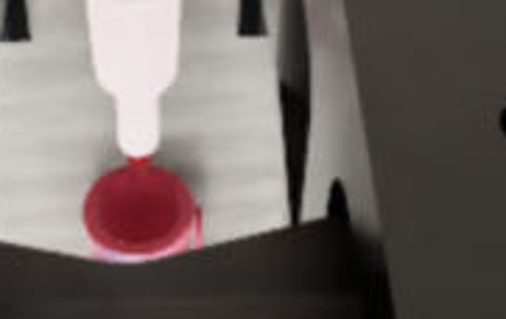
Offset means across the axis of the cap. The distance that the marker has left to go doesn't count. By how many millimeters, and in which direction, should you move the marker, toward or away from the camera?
1.7 mm toward the camera
